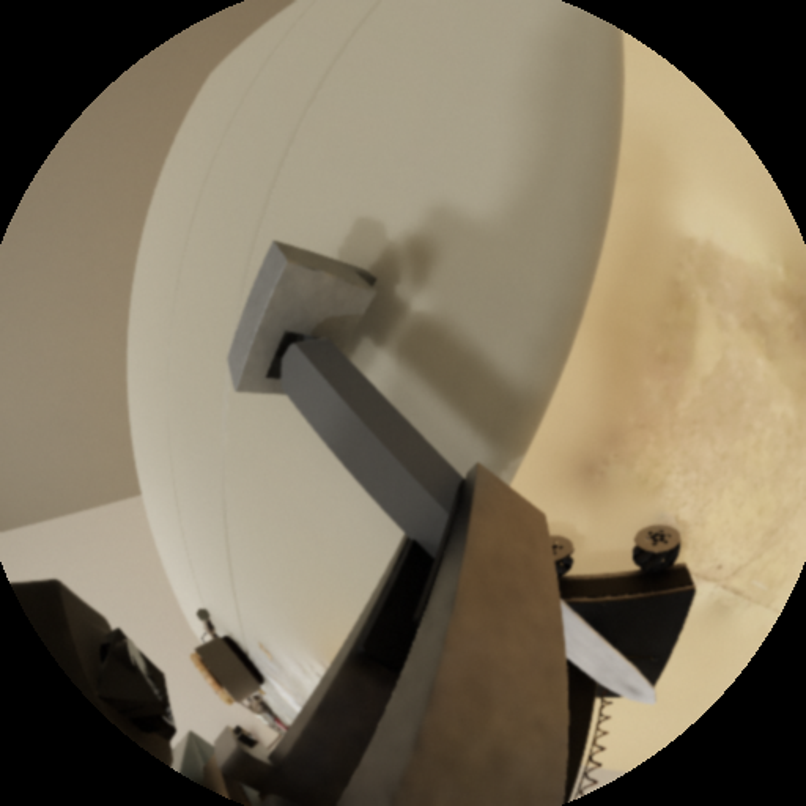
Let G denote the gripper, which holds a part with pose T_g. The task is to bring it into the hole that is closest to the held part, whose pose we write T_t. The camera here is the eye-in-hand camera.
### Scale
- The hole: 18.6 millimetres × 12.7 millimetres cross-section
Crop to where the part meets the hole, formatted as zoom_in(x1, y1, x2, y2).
zoom_in(140, 260, 490, 610)
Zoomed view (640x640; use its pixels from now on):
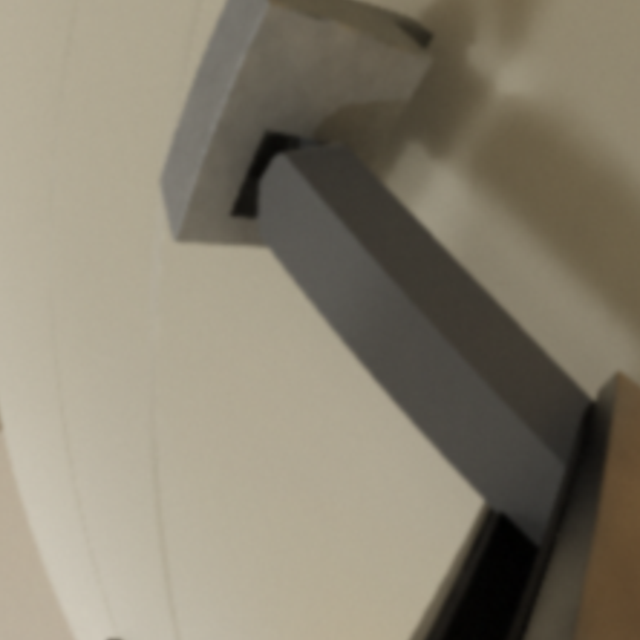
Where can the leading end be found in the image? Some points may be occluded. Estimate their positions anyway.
[288, 176]
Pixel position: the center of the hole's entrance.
[277, 179]
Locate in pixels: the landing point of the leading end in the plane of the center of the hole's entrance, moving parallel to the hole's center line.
[281, 161]
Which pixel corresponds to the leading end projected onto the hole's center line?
[284, 194]
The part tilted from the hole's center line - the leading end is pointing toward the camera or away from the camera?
toward
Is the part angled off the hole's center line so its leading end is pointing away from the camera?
no
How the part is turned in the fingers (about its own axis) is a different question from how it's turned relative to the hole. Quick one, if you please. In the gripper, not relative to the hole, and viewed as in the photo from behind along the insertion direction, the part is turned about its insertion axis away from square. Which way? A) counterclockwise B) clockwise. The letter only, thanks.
A
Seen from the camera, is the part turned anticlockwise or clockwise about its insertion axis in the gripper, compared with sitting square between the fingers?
Anticlockwise
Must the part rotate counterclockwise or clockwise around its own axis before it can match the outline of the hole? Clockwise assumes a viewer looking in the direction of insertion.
clockwise
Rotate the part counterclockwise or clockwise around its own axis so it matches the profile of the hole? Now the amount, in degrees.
clockwise, 11°
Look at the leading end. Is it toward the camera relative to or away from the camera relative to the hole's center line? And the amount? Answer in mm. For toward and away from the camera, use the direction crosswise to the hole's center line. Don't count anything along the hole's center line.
toward, 3 mm
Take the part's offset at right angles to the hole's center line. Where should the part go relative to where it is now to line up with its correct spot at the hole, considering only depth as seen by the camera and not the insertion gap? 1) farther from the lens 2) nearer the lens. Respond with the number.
1
